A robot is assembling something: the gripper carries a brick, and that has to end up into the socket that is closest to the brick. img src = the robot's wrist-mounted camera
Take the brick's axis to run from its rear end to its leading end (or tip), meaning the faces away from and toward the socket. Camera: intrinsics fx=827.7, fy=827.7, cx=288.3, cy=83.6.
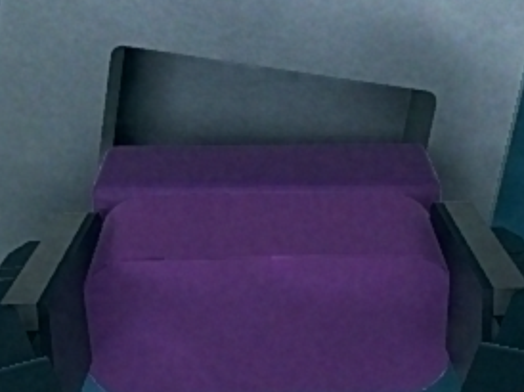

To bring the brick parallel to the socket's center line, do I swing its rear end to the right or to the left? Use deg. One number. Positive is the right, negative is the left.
1.3
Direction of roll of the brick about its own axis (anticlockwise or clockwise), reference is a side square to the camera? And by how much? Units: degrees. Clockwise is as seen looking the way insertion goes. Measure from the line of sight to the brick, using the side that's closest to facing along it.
Clockwise, 1.1°
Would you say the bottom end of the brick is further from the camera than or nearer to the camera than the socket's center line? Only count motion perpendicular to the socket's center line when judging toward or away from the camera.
Further
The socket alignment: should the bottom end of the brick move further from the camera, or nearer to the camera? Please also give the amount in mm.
Nearer, 13 mm
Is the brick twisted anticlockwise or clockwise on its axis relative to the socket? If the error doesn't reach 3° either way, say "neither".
Anticlockwise
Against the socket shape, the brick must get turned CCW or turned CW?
CW
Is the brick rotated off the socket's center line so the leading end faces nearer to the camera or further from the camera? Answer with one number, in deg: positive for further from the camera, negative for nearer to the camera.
-7.7
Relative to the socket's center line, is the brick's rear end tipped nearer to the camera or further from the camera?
Further
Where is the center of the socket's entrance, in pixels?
(265, 149)
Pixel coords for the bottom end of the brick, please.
(266, 213)
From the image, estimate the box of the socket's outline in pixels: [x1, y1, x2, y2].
[92, 43, 438, 246]
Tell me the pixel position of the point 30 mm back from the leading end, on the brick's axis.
(269, 300)
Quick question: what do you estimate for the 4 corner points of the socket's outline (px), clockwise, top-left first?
(111, 43), (438, 92), (406, 246), (92, 205)
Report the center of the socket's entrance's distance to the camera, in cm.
17.5 cm
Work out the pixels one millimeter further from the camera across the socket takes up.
4.5
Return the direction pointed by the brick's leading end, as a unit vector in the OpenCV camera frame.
[-0.04, -0.37, 0.93]
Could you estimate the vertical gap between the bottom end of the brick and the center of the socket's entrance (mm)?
3 mm
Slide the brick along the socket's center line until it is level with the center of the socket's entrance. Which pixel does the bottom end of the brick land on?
(266, 207)
